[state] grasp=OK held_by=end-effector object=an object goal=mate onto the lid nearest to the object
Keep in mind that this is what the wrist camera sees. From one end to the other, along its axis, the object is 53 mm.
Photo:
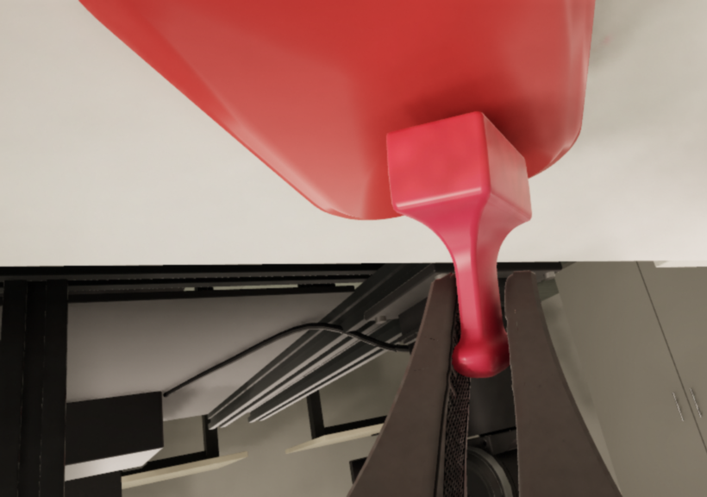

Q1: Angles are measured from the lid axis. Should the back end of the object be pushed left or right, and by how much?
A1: Right, 8°

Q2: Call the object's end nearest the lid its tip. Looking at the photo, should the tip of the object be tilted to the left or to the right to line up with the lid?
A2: To the left.

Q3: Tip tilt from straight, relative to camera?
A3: 12° toward the camera.

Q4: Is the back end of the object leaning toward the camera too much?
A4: No

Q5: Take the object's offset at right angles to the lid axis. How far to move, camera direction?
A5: 12.8 mm toward the camera.

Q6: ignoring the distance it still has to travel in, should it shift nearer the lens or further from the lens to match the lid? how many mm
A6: nearer the lens, 12.8 mm

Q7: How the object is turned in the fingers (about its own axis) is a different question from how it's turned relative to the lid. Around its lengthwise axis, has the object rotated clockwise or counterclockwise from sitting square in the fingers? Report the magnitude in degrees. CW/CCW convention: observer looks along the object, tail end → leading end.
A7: counterclockwise, 10 deg

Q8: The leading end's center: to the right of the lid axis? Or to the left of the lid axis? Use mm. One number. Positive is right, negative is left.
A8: 8.3

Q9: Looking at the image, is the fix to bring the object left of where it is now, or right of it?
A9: The fix is to bring it left.

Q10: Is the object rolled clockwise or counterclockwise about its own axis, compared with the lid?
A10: counterclockwise

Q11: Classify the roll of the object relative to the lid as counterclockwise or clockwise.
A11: counterclockwise

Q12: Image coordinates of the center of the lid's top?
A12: [414, 103]

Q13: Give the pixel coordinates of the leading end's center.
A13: [463, 146]

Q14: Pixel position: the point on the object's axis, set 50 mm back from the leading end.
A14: [486, 360]

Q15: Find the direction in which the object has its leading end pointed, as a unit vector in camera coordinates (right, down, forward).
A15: [-0.10, -0.99, 0.12]

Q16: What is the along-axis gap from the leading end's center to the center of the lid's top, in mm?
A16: 6.3 mm

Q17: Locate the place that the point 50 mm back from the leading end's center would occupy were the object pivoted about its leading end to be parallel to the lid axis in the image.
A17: [520, 354]

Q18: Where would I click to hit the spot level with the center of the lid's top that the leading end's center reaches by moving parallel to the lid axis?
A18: [457, 124]
